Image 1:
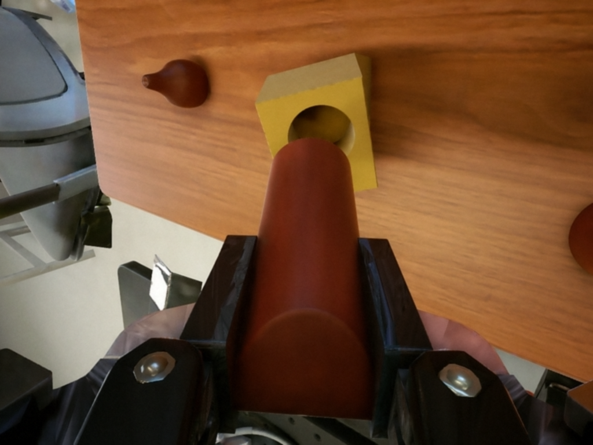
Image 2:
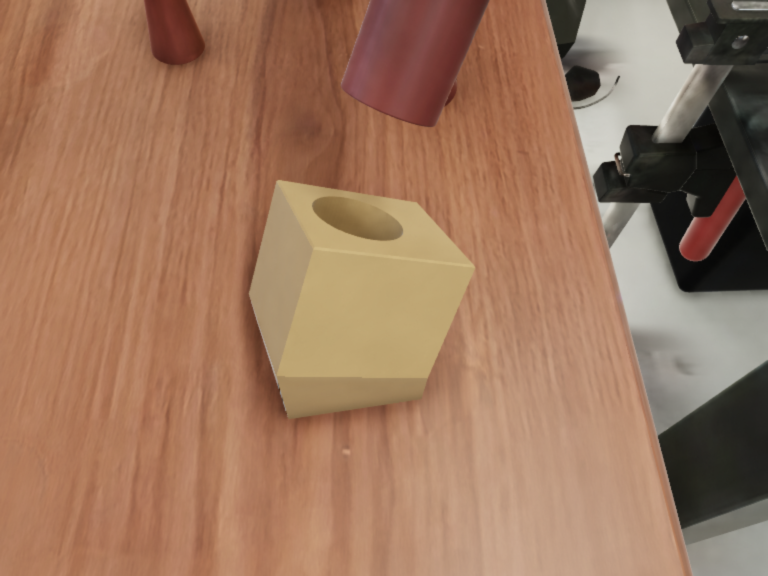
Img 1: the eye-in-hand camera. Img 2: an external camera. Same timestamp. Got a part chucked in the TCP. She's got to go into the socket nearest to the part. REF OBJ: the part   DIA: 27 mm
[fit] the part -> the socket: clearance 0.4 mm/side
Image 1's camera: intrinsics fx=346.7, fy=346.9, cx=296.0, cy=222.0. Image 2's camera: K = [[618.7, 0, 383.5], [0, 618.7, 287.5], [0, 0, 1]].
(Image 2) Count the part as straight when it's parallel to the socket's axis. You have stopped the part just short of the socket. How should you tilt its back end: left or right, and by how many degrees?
Left, 3.8°
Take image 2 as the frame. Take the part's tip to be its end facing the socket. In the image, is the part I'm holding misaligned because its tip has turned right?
No
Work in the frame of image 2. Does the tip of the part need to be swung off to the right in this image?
Yes.
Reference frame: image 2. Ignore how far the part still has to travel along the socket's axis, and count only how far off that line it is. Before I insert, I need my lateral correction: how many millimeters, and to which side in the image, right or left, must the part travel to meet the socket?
1.4 mm, right
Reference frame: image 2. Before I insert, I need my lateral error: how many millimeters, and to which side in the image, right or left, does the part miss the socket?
1.4 mm, left
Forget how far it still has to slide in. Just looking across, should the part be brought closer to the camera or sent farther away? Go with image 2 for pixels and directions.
farther away
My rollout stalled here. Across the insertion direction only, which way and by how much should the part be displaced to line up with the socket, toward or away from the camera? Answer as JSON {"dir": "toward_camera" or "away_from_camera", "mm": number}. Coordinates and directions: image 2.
{"dir": "away_from_camera", "mm": 3.9}
